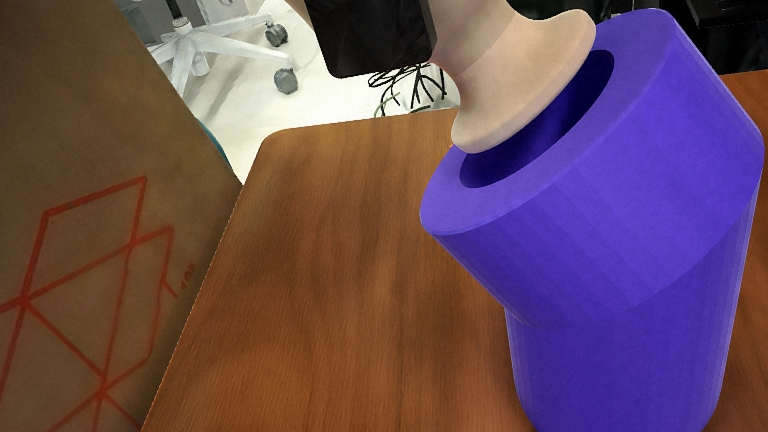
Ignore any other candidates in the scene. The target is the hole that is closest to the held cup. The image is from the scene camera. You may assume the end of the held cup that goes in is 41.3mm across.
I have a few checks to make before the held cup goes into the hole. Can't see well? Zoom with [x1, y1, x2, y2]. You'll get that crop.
[430, 0, 700, 270]
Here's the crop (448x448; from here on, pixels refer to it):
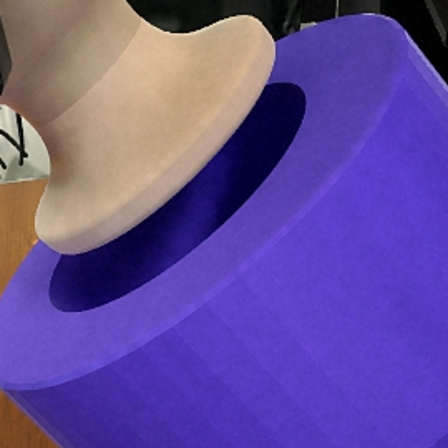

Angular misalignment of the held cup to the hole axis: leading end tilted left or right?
Right

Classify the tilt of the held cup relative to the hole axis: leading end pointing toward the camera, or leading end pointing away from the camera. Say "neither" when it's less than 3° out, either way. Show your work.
If it were straight, the held cup would be seen about 74° from end-on
It's seen about 73° from end-on
Its back end leans 74 - 73 = 1° toward the camera, so its leading end points away from the camera
Answer: neither

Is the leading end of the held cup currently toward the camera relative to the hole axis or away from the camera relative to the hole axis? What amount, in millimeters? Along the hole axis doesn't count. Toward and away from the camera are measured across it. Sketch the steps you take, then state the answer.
Leading end at [160, 148], hole at [168, 196]
Gap along the axis ≈ 4.3 mm
Pushed straight in, it lands at [179, 169]
Its miss has a component of 13.0 px away from the camera
Scale that way ≈ 2.19 px/mm
Offset = 13.0 / 2.19 = 5.9 mm
Answer: 5.9 mm away
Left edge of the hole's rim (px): [49, 300]
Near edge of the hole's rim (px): [205, 240]
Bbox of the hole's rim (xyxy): [48, 82, 306, 312]
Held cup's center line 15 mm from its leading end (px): [86, 73]
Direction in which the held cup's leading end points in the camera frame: [0.73, 0.63, 0.26]
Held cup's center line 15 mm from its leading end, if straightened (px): [90, 69]
